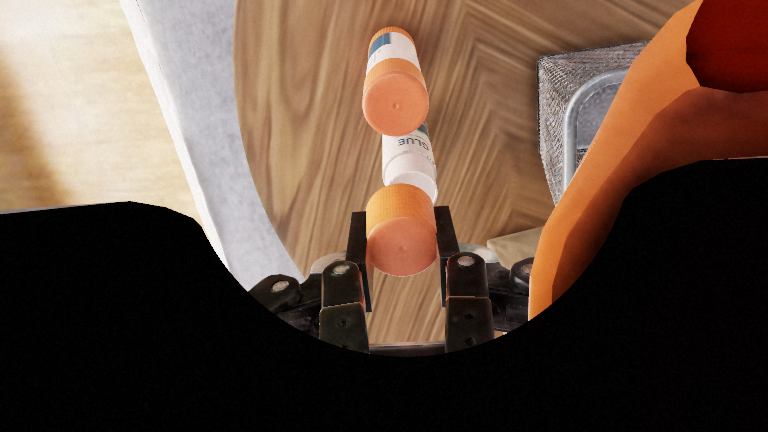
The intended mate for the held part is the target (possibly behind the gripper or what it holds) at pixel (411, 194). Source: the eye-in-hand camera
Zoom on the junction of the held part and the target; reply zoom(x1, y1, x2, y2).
zoom(310, 120, 470, 280)
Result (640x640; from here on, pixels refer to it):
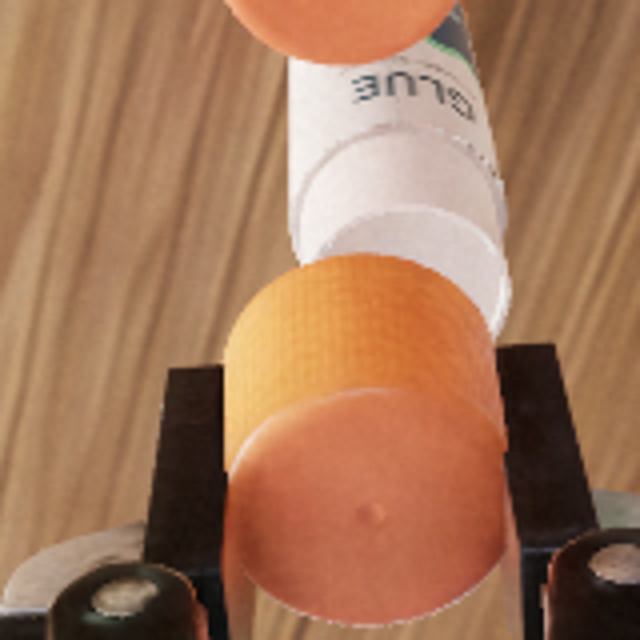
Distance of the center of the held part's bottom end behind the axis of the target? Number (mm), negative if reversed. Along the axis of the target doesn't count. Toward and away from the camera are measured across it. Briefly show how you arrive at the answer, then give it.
Leading end at (360, 373), target at (406, 297)
Gap along the axis ≈ 28.3 mm
Pushed straight on, it lands at (352, 246)
Its miss has a component of 56.4 px toward the viewer
Scale that way ≈ 7.73 px/mm
Offset = 56.4 / 7.73 = 7.3 mm
Answer: -7.3
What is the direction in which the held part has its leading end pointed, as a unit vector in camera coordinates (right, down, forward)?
[-0.01, -0.52, 0.85]
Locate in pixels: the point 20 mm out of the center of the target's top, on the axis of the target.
(416, 387)
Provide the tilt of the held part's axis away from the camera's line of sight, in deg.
31
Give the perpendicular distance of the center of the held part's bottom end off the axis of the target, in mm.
9.2
